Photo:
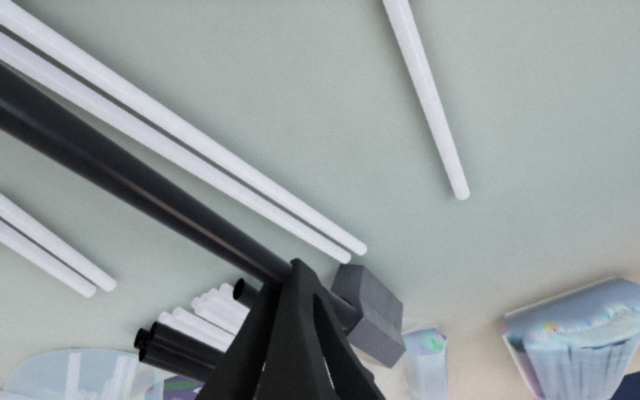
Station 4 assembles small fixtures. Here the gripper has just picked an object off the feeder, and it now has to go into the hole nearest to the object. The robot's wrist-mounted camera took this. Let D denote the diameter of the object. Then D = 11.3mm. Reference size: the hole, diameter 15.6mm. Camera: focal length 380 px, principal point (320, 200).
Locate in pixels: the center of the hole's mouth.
(338, 312)
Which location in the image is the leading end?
(346, 317)
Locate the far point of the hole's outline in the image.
(328, 304)
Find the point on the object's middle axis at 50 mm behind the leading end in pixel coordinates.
(286, 279)
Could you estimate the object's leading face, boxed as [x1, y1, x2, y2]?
[336, 305, 357, 329]
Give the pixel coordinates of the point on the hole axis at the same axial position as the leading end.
(337, 311)
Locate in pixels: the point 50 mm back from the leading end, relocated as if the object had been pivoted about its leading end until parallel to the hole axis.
(288, 276)
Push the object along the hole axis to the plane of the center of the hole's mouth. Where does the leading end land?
(348, 318)
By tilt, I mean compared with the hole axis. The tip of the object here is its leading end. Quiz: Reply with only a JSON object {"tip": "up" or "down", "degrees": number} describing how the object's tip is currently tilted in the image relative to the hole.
{"tip": "up", "degrees": 1.7}
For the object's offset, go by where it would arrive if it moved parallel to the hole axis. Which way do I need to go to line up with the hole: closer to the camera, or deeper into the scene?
Deeper into the scene.
